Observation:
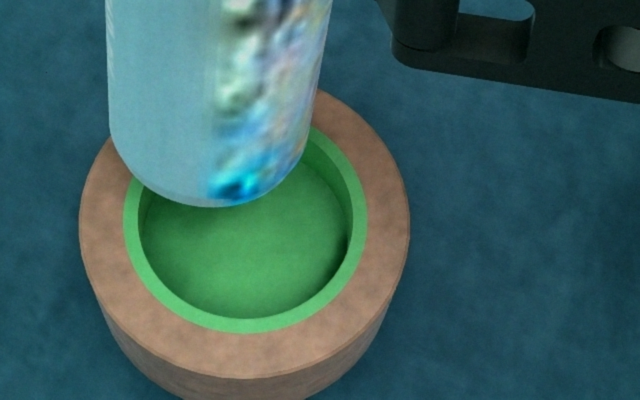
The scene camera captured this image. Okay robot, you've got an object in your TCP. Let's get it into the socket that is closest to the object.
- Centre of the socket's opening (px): (246, 215)
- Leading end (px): (208, 138)
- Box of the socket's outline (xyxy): [137, 120, 353, 318]
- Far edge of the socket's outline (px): (242, 120)
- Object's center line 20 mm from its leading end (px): (212, 89)
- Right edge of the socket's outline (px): (352, 211)
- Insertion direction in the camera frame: [-0.07, 0.40, 0.92]
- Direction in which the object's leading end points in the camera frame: [-0.13, 0.62, 0.77]
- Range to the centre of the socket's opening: 30.3 cm
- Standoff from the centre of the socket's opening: 8.3 mm
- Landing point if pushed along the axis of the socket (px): (209, 151)

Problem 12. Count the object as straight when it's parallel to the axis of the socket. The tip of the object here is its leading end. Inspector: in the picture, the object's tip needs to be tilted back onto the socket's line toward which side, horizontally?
Right

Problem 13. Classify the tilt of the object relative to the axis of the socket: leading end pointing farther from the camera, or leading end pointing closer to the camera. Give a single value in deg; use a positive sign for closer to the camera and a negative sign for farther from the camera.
15

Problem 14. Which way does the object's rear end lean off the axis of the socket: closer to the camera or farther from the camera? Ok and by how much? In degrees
15° farther

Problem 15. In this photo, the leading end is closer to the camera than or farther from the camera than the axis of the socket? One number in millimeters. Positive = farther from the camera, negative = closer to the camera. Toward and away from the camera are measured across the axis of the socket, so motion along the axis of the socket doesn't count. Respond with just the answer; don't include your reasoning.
20.6

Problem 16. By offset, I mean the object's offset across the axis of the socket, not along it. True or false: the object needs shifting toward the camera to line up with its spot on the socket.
True
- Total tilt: 16°
